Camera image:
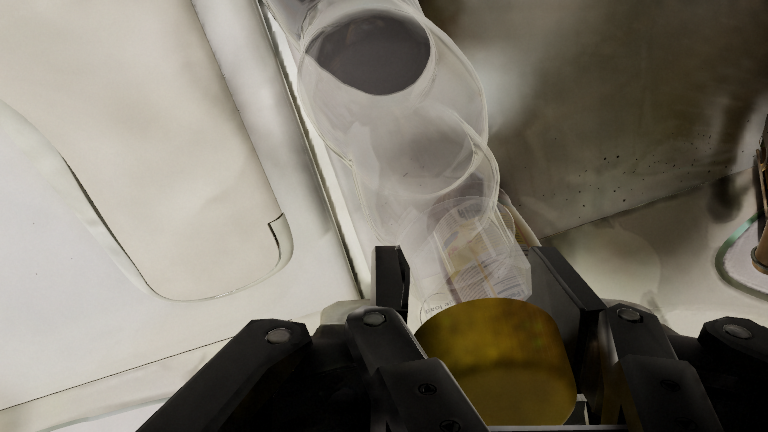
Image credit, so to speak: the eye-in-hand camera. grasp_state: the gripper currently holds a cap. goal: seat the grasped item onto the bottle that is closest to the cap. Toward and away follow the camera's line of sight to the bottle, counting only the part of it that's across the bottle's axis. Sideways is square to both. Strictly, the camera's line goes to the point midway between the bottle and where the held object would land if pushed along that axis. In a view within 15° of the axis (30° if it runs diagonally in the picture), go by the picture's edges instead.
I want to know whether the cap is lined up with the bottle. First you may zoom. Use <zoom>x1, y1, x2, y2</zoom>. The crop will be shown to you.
<zoom>320, 122, 630, 432</zoom>
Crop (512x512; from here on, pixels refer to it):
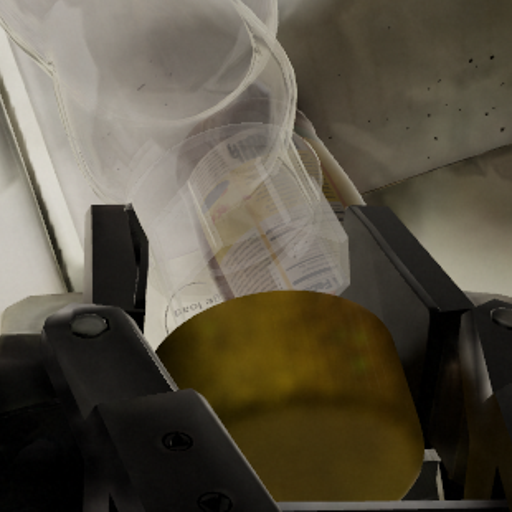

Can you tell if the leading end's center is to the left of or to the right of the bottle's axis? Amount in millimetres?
4 mm left

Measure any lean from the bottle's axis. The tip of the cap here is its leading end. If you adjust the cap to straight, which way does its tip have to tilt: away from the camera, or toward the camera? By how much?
Toward the camera, 6 degrees

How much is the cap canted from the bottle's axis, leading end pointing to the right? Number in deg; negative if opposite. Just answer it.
9

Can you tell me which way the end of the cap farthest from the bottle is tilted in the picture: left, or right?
Left
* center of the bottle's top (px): x=262, y=289
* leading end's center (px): x=269, y=373
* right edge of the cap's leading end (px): x=393, y=339
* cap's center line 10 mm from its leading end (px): x=282, y=434
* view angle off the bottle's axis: 54 degrees
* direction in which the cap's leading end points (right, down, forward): [-0.05, -0.64, 0.77]
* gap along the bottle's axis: 14 mm
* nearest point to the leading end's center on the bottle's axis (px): x=297, y=364
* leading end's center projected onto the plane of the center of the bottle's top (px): x=236, y=297
